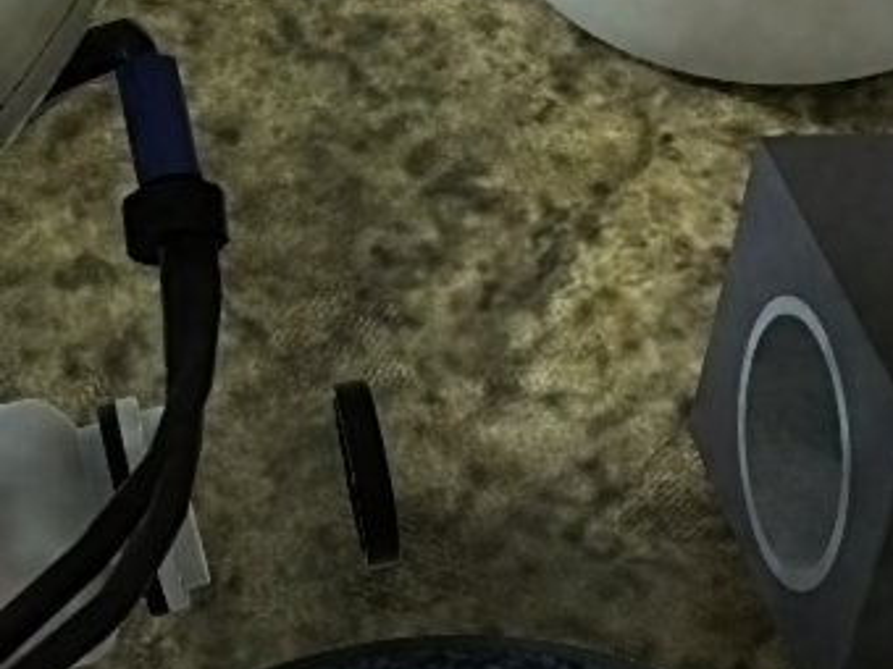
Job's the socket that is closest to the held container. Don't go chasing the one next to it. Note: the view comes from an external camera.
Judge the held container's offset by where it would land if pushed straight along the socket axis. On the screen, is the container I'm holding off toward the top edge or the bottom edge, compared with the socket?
bottom
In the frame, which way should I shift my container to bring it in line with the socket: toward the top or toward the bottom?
top
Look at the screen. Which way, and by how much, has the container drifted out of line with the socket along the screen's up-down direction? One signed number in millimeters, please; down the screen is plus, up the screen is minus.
+2.4 mm
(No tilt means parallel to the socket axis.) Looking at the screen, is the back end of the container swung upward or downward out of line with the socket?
downward
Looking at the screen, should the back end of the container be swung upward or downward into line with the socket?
upward
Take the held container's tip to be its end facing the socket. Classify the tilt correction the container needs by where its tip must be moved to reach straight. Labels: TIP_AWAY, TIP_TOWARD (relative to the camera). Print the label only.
TIP_AWAY
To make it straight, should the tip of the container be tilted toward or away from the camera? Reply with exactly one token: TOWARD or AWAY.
AWAY
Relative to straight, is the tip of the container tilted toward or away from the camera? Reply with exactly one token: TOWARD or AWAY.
TOWARD
